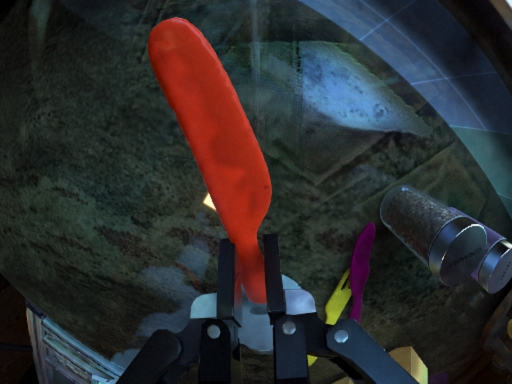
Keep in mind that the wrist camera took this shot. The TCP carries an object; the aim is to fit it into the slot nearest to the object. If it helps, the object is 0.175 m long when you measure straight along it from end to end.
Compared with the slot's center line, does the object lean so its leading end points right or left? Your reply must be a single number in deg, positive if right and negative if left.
-1
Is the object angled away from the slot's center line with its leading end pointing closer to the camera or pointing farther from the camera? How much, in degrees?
Closer, 2°
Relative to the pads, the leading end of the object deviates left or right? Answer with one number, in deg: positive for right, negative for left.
2
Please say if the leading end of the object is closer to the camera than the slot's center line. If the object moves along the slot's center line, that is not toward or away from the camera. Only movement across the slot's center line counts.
No
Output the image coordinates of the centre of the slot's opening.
(265, 309)
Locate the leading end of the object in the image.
(263, 302)
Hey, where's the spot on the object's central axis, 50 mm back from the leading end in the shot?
(255, 274)
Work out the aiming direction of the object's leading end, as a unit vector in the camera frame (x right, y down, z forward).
[0.13, 0.70, 0.71]
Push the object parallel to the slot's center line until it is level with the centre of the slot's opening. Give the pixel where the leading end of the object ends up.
(264, 304)
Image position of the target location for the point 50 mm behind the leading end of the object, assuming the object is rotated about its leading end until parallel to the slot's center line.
(254, 278)
